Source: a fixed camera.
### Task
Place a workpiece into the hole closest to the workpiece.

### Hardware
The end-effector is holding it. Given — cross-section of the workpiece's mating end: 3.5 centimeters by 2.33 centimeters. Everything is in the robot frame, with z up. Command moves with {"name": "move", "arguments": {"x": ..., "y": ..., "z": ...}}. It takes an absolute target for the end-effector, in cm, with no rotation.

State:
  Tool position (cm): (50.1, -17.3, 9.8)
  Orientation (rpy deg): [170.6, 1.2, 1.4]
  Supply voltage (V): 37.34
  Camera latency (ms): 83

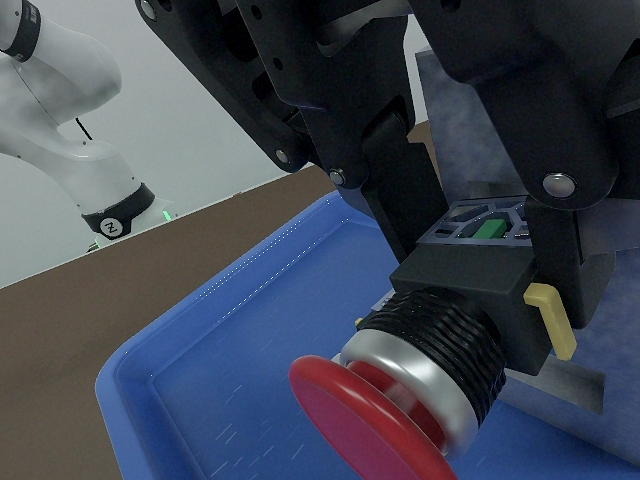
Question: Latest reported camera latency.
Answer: 83 ms
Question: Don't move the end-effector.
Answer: {"name": "move", "arguments": {"x": 50.1, "y": -17.3, "z": 9.8}}
